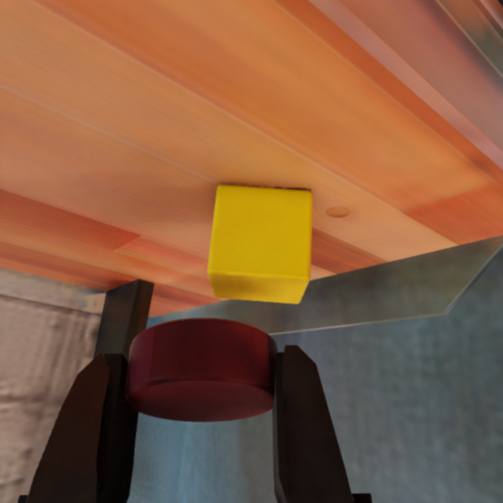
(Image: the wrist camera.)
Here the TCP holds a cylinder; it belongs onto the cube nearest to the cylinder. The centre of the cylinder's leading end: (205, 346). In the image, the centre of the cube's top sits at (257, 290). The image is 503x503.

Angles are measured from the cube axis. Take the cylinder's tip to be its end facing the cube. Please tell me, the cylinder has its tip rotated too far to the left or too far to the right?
Too far to the left.

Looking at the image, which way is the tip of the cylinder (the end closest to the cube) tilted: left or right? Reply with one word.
left

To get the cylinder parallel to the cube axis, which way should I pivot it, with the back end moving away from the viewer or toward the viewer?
away

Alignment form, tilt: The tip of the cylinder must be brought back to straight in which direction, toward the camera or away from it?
The tip must be brought back 14° toward the camera.
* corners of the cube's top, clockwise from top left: (207, 273), (310, 281), (299, 305), (214, 298)
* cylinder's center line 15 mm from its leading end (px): (203, 398)
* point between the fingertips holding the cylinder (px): (204, 362)
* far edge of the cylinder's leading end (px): (207, 370)
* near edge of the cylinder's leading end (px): (202, 315)
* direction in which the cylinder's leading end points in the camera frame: [-0.02, -0.83, 0.56]
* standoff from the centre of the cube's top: 1.9 cm
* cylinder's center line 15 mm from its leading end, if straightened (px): (199, 400)
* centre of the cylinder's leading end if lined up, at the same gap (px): (253, 352)
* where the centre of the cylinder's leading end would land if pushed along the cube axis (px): (212, 283)
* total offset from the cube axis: 1.5 cm
